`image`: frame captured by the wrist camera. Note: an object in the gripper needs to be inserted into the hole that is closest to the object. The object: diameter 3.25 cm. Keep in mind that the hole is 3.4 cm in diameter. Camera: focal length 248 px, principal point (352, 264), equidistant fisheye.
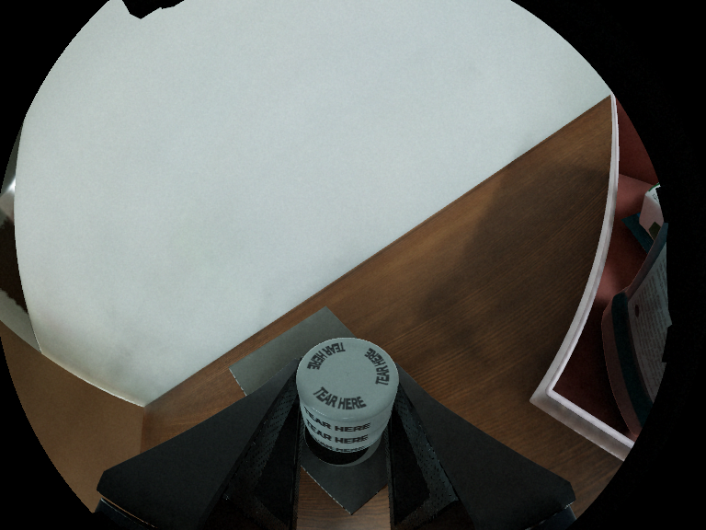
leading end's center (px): (345, 416)
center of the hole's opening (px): (343, 429)
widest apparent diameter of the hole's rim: 79 px
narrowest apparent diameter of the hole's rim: 73 px
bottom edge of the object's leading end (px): (345, 453)
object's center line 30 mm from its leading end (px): (347, 377)
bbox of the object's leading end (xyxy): [305, 384, 385, 452]
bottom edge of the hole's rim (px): (342, 466)
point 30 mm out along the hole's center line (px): (353, 420)
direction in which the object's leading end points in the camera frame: [-0.04, 0.86, 0.51]
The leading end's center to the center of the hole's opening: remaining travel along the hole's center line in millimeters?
Can't tell exactly when looking along the axis: about 0 to 12 mm. A look from the side would settle it.
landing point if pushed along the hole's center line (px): (342, 420)
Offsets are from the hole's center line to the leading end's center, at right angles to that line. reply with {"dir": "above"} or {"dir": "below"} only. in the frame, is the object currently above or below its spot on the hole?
{"dir": "above"}
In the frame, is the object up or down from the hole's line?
It's up from the line in the frame.
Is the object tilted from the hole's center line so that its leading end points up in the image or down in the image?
down
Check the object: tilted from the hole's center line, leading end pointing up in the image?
no
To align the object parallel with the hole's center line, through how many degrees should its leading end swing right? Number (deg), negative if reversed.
-6
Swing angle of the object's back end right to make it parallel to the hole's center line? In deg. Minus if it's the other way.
6
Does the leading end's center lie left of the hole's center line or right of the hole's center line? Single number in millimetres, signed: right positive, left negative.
0
